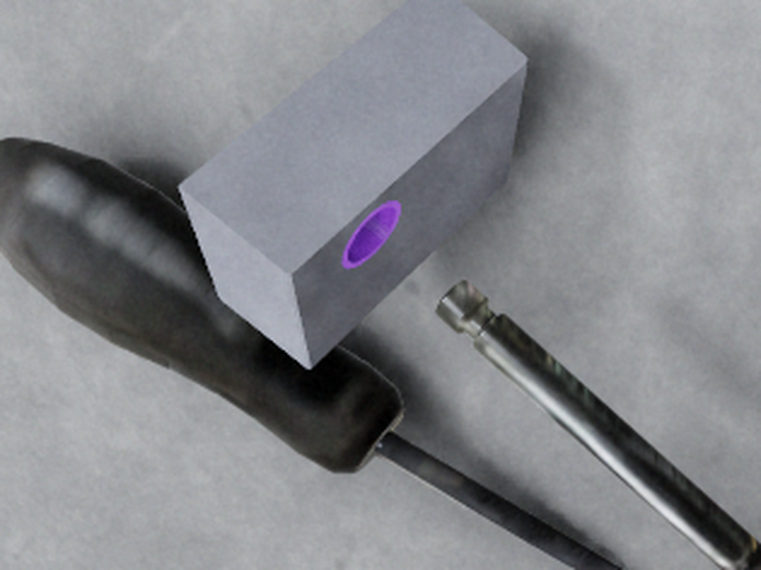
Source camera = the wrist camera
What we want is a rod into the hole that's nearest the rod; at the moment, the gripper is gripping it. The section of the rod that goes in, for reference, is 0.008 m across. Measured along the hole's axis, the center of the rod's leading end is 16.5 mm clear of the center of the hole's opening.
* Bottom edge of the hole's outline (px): (349, 261)
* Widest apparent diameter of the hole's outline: 69 px
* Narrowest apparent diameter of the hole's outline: 25 px
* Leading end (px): (451, 296)
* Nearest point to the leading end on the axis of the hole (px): (450, 298)
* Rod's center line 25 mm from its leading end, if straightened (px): (567, 391)
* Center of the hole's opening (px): (371, 235)
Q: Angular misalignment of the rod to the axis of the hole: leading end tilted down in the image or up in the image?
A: Up
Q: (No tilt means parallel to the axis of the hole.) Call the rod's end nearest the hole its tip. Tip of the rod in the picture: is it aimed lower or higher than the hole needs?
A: higher
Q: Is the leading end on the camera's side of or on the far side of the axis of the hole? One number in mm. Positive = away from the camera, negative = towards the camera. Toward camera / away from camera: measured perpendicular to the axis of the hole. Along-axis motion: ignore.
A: 0
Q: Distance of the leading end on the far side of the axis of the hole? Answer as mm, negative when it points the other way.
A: 0
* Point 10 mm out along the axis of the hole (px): (419, 273)
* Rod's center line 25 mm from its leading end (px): (562, 396)
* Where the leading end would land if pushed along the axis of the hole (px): (372, 233)
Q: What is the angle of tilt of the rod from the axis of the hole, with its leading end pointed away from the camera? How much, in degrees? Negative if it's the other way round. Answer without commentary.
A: 1
